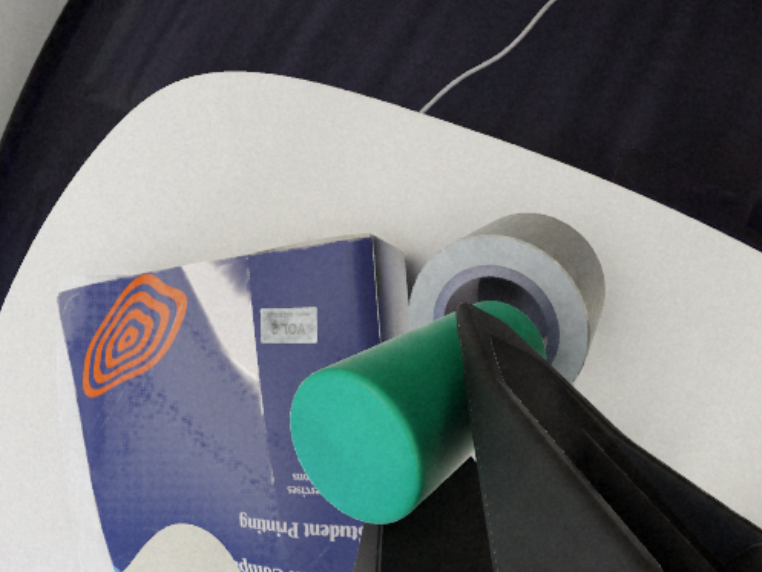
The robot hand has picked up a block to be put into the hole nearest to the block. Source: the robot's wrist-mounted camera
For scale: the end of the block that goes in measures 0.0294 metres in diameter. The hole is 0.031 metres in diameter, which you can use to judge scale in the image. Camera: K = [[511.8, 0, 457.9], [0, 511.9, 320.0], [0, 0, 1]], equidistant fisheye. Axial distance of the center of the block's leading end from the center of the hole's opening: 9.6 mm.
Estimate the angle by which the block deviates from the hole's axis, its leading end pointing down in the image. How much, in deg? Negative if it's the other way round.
6

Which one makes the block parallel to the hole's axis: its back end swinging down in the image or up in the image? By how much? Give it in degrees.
6 degrees down

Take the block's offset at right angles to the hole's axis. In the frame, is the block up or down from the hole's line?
It's down from the line in the frame.

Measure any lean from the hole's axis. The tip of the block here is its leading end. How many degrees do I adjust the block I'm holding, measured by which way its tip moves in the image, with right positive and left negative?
-7°
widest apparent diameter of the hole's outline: 110 px
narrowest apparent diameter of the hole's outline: 97 px
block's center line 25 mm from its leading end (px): (449, 383)
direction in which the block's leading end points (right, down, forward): [0.47, -0.21, 0.86]
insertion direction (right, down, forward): [0.36, -0.33, 0.87]
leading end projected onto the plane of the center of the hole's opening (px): (505, 340)
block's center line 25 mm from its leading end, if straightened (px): (462, 398)
